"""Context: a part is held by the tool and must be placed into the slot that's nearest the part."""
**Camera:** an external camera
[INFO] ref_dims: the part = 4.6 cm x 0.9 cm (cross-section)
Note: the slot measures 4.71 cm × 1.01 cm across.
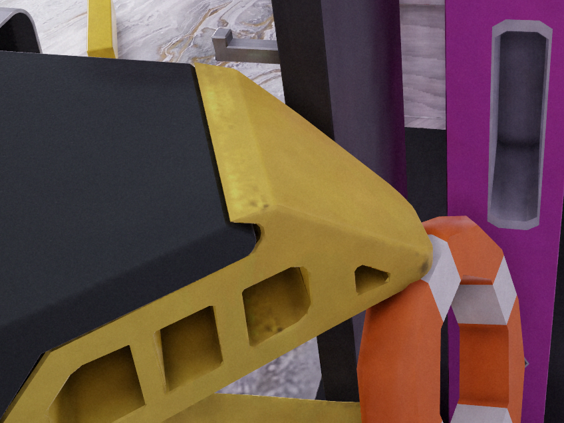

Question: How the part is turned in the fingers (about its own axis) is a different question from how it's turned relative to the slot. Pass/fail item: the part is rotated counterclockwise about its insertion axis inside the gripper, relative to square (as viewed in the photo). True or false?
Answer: True
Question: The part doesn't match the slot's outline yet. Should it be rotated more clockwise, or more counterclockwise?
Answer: It should be rotated more clockwise.
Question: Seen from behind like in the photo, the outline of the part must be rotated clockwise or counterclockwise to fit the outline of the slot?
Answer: clockwise
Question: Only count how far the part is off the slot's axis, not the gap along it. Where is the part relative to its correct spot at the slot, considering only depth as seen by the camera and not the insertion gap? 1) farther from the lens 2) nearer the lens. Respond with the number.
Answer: 1
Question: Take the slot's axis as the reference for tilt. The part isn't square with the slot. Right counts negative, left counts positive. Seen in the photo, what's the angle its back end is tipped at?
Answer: 11.1°
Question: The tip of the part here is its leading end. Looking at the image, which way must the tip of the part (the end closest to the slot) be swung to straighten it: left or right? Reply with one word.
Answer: left
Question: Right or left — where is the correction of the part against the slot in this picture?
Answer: Right
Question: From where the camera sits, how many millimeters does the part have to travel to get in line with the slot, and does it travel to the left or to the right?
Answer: 3.3 mm, to the right
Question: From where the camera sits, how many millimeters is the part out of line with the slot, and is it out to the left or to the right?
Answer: 3.3 mm, to the left
